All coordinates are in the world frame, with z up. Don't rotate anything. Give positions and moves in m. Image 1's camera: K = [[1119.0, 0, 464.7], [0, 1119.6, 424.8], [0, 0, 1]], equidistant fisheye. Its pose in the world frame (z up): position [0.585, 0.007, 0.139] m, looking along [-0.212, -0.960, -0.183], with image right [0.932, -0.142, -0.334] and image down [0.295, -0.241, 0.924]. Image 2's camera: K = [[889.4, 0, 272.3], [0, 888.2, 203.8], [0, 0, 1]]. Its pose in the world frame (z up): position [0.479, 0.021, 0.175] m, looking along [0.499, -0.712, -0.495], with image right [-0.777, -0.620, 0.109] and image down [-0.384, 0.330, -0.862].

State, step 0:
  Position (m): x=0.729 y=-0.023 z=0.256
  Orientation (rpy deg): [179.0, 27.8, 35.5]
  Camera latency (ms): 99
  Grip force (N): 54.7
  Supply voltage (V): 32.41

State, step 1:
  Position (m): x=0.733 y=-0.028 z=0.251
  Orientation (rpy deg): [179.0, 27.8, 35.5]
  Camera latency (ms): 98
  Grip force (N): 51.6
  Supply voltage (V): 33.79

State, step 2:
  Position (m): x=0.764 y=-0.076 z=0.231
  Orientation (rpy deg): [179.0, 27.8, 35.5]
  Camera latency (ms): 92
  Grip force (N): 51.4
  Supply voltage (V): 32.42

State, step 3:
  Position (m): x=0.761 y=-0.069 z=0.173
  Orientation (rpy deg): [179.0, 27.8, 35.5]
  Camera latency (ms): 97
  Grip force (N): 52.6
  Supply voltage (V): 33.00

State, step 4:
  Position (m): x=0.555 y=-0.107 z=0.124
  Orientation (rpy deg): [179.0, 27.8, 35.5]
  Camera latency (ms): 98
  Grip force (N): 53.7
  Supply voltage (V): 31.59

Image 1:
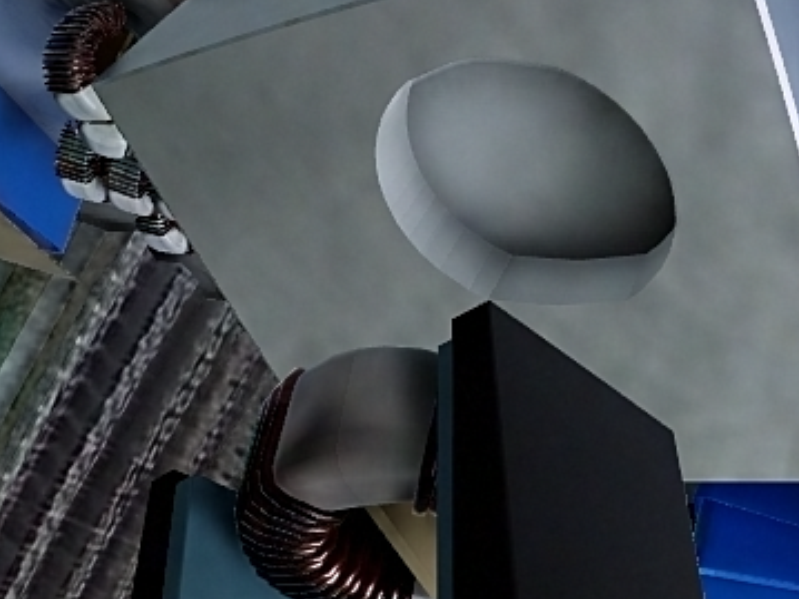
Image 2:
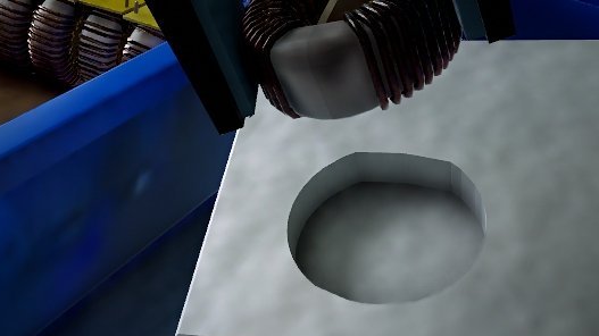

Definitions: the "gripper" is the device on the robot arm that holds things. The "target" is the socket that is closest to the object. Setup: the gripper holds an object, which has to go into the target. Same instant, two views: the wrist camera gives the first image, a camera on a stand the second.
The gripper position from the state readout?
x=0.555 y=-0.107 z=0.124
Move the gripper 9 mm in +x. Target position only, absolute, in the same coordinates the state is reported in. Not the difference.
x=0.564 y=-0.107 z=0.124
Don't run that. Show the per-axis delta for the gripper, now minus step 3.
x=-0.206 y=-0.038 z=-0.049
